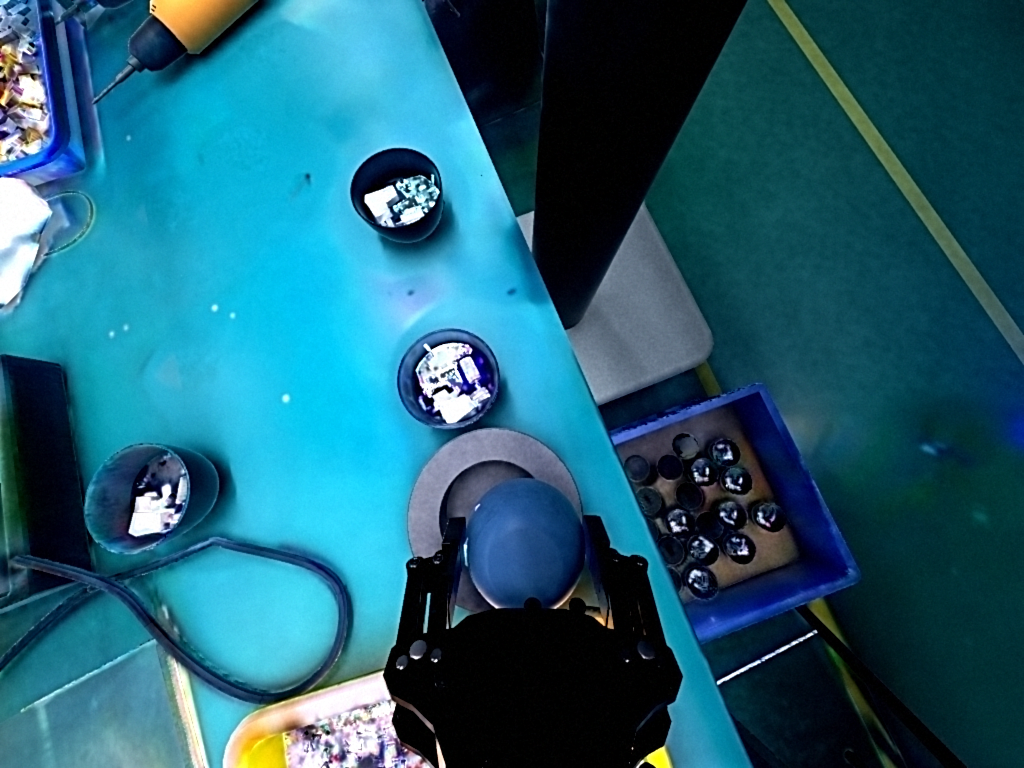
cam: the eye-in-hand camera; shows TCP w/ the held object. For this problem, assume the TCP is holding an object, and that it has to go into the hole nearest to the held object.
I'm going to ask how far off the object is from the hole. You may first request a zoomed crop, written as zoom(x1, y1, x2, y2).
zoom(380, 360, 650, 630)
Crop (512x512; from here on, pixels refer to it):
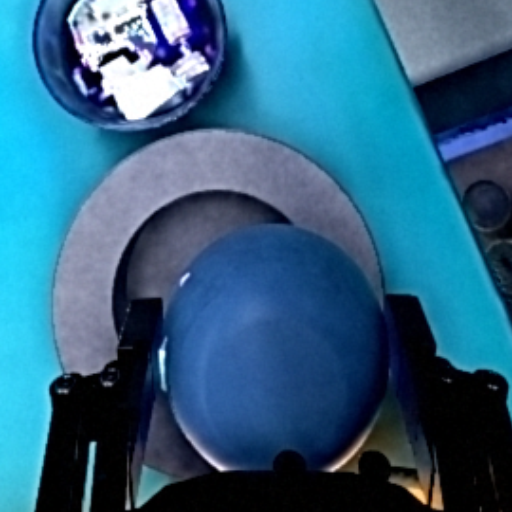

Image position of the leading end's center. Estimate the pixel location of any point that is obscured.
(273, 337)

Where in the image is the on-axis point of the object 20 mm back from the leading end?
(276, 367)

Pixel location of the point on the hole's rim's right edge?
(323, 298)

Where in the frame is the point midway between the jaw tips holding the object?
(273, 318)

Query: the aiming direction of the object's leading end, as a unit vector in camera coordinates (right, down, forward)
[0.01, 0.10, 0.99]

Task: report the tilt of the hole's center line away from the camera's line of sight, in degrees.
13.0

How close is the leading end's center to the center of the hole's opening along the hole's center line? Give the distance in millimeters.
Unclear when looking along the axis: probably 10 to 31 mm. A look from the side would help.

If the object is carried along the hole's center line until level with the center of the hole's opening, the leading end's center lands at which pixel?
(273, 324)

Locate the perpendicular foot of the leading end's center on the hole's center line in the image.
(213, 309)

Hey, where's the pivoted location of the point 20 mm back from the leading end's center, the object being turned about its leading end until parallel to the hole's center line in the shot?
(274, 361)

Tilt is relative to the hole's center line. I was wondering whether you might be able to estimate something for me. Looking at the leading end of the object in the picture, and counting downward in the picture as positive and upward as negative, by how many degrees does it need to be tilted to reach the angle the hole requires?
+4.2°

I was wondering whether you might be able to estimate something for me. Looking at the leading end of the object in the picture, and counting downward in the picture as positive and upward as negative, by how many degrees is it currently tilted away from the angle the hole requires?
-4.2°

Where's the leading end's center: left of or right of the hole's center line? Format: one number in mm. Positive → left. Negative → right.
-16.9

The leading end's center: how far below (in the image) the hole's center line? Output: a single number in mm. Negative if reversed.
7.3
